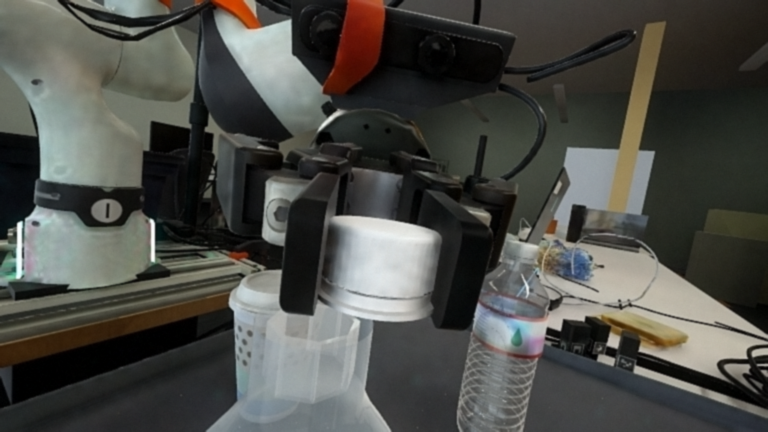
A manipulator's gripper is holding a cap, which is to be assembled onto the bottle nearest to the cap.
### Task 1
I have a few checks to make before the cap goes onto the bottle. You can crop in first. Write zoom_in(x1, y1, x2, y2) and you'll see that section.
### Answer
zoom_in(180, 52, 560, 432)
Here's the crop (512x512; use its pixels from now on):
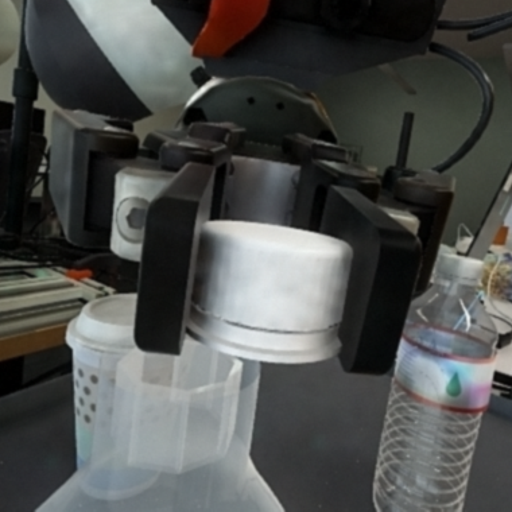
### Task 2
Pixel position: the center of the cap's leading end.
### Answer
(262, 329)
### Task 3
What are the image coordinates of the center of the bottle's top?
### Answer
(182, 362)
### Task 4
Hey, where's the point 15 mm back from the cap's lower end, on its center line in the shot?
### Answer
(275, 241)
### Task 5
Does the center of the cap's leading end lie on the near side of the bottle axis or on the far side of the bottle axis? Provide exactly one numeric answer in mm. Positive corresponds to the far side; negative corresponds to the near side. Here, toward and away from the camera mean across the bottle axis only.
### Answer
-3.7
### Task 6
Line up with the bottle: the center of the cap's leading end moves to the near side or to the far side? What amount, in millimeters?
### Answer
Far side, 3.7 mm
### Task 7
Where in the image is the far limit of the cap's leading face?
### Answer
(259, 304)
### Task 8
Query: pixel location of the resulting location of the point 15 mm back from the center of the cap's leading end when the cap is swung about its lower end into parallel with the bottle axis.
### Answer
(274, 241)
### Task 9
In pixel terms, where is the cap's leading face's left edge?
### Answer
(179, 319)
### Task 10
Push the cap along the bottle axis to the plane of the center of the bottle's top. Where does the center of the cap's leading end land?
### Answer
(255, 379)
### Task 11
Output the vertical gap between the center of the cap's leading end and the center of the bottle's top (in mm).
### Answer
8.9 mm
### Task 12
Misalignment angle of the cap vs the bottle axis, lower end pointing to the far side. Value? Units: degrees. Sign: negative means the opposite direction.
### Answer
-1
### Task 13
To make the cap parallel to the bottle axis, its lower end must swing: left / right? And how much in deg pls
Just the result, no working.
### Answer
Right, 1°
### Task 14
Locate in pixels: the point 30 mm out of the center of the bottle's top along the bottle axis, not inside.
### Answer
(202, 193)
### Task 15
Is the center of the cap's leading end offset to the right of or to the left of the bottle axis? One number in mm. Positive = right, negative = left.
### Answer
12.8
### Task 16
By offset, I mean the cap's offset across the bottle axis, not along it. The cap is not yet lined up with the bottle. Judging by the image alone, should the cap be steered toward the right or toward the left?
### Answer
Toward the left
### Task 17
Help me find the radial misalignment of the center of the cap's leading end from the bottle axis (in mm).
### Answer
13.3 mm
